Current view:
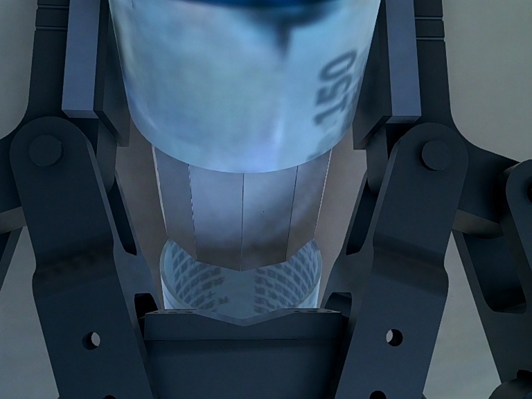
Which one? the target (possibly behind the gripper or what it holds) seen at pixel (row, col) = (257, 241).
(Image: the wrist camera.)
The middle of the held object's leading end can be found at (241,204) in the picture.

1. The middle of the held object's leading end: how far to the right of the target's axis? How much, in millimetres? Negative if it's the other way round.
0
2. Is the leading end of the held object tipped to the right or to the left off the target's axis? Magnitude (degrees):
0 degrees
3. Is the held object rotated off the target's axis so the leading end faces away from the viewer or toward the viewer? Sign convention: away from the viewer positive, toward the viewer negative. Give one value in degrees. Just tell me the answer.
+9
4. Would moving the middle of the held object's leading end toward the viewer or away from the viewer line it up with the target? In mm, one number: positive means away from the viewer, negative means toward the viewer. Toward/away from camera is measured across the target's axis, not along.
+3
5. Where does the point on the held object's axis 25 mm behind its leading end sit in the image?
(243,130)
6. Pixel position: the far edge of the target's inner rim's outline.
(241,208)
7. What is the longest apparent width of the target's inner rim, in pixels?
154
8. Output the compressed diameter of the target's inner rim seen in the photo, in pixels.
111
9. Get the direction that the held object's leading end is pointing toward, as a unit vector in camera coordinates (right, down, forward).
[-0.05, 0.66, 0.75]
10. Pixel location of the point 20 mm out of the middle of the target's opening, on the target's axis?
(241,204)
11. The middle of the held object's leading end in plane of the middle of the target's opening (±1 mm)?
no
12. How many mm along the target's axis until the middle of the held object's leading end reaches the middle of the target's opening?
23 mm
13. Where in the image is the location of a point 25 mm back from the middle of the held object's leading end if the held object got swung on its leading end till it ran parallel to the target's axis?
(242,119)
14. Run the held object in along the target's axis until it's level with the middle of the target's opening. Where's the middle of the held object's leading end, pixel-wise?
(240,265)
